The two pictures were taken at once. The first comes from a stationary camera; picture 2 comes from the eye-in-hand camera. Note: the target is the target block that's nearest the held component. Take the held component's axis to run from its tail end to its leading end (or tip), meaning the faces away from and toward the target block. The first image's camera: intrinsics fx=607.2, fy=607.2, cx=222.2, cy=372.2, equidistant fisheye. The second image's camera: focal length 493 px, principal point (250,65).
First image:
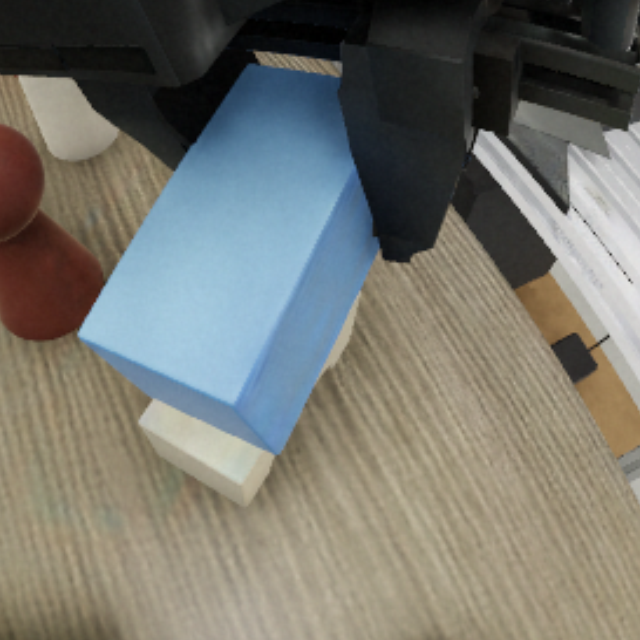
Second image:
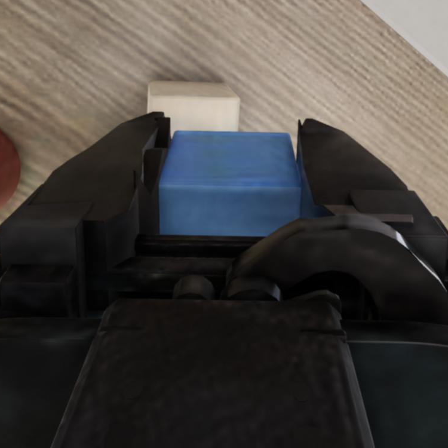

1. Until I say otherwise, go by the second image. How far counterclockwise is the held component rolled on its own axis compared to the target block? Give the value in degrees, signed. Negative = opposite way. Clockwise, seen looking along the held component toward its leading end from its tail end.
3

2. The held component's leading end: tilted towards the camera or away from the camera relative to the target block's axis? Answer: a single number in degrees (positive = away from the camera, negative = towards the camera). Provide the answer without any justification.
-4

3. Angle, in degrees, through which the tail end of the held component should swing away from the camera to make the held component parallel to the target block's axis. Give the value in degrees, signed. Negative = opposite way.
-4

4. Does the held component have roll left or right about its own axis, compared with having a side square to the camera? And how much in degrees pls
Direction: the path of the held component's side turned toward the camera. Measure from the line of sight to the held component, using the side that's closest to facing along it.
2° left

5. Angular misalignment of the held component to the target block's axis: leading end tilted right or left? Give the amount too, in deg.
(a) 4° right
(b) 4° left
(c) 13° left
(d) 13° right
d

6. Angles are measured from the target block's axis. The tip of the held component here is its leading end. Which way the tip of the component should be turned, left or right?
It should be turned to the left.

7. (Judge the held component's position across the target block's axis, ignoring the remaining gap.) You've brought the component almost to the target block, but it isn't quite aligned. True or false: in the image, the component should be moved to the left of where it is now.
True

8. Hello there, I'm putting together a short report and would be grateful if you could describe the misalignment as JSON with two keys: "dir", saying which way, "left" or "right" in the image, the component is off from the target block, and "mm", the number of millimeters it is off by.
{"dir": "right", "mm": 7}

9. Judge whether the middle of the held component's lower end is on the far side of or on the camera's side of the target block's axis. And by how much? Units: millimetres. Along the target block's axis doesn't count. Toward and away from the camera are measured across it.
2 mm to the far side

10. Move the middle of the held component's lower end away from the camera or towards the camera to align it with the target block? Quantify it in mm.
2 mm towards
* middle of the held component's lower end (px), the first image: (281,288)
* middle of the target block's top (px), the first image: (254,352)
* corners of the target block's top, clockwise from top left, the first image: (264,239), (364,288), (241,487), (134,421)
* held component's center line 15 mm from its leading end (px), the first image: (261,246)
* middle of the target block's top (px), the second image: (191,185)
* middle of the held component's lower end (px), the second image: (230,233)
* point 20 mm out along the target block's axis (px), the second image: (197,209)
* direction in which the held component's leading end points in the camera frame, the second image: [-0.01, -0.26, 0.97]
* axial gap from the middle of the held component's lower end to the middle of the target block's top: 36 mm
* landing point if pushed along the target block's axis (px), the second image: (212,184)
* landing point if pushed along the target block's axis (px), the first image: (279,364)

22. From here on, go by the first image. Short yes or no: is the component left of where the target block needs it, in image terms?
No

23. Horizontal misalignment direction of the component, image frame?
right
